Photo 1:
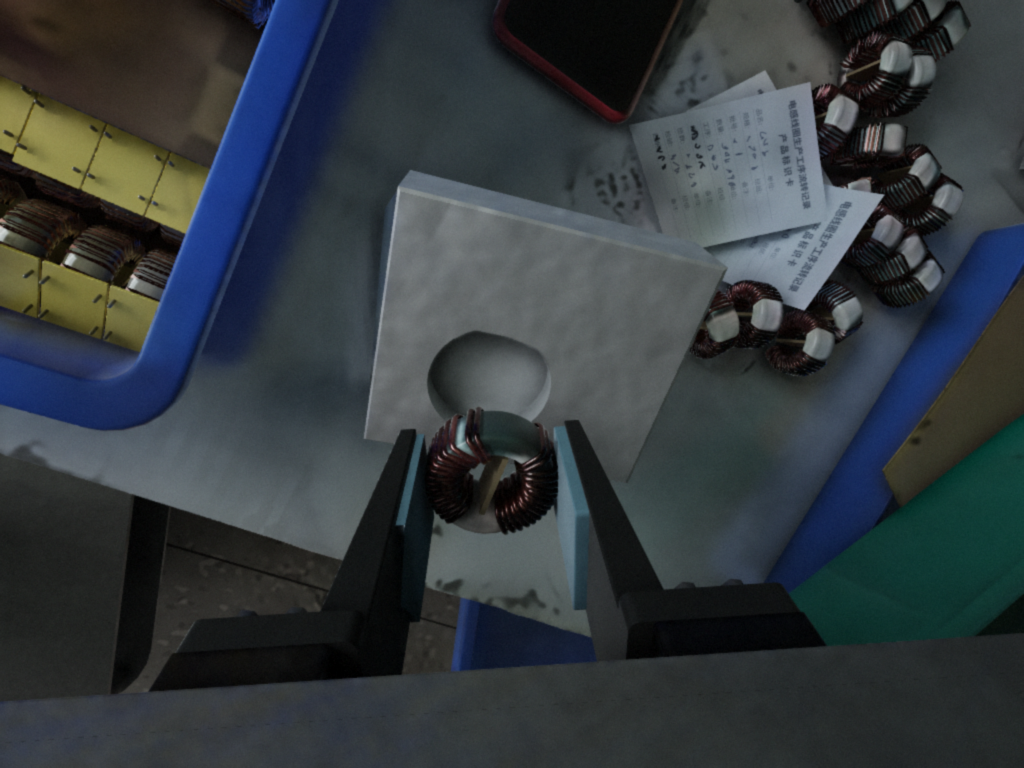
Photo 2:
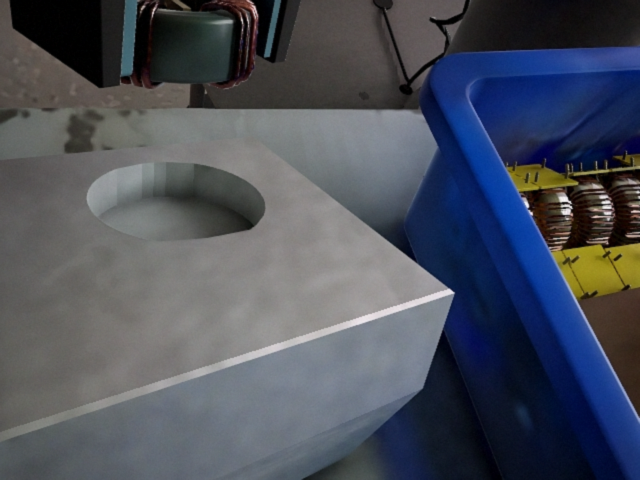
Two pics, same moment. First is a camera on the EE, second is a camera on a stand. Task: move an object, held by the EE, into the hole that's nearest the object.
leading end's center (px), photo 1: (491, 452)
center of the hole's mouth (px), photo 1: (489, 385)
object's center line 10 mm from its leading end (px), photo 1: (492, 475)
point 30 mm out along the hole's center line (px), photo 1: (490, 439)
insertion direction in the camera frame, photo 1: [-0.05, -0.51, 0.86]
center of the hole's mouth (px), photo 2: (179, 197)
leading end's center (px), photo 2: (168, 70)
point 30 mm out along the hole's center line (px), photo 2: (185, 74)
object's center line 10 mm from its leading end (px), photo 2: (169, 24)
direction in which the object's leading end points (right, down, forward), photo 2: [-0.15, 0.86, 0.50]
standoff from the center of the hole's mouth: 29.1 mm
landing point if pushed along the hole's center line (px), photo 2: (164, 189)
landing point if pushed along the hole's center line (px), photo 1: (490, 399)
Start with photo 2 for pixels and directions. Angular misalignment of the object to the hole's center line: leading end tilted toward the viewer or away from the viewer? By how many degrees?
0°
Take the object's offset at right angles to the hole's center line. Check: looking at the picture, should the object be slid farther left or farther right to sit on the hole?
Farther right
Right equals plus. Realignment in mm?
3.6 mm
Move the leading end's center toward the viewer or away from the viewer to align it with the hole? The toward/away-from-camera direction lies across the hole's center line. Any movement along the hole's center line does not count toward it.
toward
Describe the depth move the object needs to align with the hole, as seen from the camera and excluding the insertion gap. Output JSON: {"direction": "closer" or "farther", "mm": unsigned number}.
{"direction": "closer", "mm": 4.1}
